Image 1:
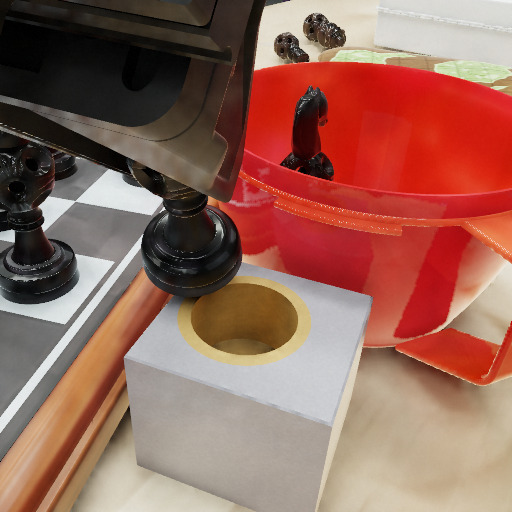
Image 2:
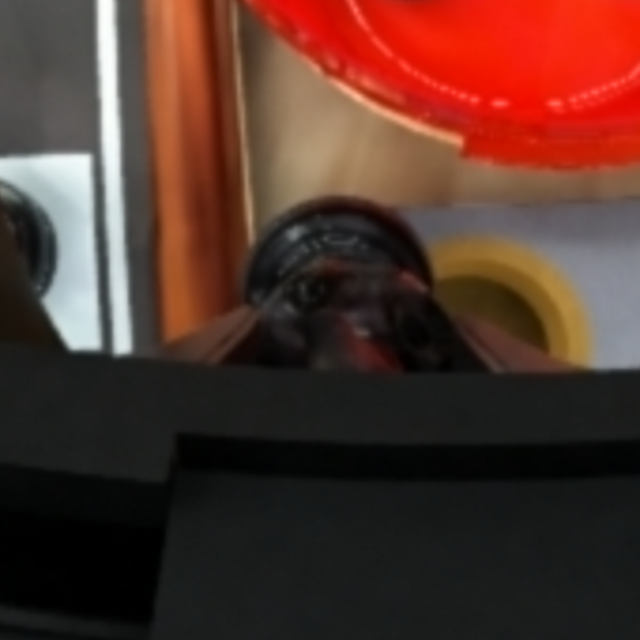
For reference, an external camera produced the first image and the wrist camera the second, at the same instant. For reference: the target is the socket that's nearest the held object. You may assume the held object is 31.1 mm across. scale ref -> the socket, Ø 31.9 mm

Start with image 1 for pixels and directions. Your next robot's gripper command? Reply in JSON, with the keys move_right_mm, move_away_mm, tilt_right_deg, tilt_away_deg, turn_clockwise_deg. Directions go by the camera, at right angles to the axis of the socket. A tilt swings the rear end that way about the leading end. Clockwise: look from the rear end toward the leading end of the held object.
{"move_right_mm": 16.0, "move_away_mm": -18.1, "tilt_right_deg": 3, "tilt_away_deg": 18, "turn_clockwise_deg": 0}
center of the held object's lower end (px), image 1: (193, 256)
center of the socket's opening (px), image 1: (244, 316)
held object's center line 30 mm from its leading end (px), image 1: (183, 189)
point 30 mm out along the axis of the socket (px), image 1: (249, 231)
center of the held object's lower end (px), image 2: (338, 287)
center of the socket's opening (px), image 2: (472, 350)
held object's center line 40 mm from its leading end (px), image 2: (349, 347)
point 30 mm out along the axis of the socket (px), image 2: (487, 339)
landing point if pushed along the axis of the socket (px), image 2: (340, 293)
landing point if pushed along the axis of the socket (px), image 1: (193, 278)
